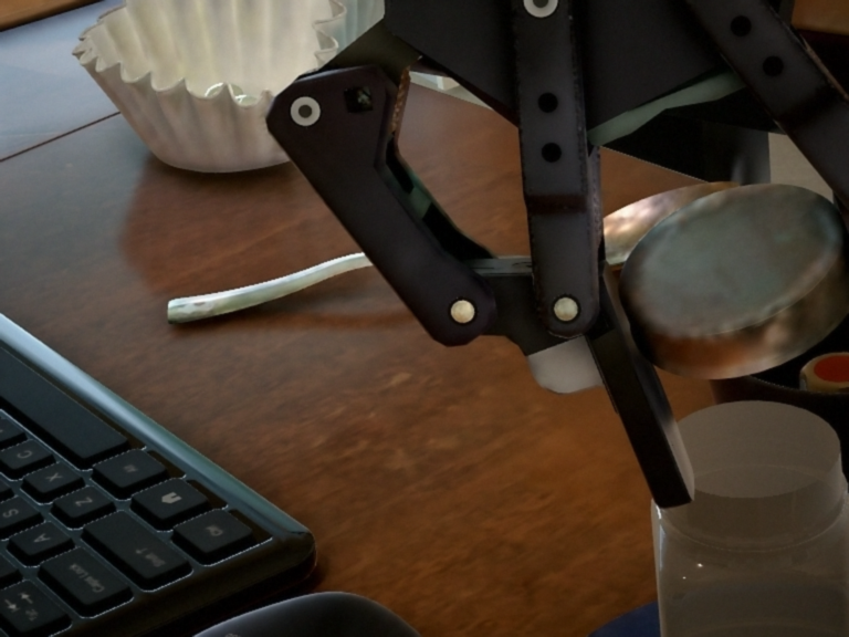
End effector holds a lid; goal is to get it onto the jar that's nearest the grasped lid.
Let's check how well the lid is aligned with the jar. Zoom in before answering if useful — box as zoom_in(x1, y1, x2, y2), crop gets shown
zoom_in(399, 187, 849, 637)
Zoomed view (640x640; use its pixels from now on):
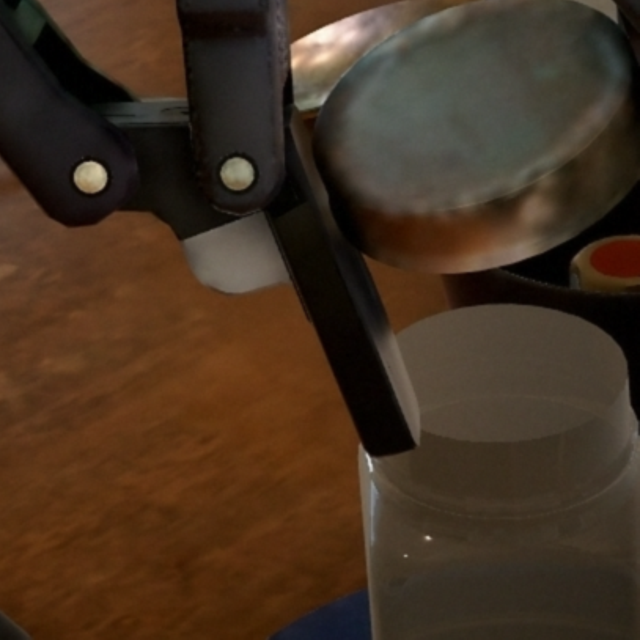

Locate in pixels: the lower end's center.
(492, 158)

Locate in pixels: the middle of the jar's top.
(498, 369)

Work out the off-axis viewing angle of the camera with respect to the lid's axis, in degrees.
52 deg

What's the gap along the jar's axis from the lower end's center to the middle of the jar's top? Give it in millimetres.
39 mm

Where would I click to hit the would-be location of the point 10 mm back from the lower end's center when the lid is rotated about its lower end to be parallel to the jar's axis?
(489, 92)

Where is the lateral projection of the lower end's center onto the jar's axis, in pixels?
(484, 128)

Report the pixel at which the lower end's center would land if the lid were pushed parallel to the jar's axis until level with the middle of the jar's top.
(506, 402)

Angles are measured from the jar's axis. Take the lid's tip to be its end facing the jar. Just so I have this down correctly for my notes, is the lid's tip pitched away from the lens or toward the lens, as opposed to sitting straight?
Away

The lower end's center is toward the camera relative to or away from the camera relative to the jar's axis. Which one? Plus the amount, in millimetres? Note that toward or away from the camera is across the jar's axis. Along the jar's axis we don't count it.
toward, 9 mm

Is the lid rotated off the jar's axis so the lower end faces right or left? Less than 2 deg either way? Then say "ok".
right

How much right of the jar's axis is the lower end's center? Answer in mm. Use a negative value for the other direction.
1

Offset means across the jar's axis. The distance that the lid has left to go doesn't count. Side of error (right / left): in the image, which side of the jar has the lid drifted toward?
Right

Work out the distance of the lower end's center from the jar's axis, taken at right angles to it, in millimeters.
9 mm
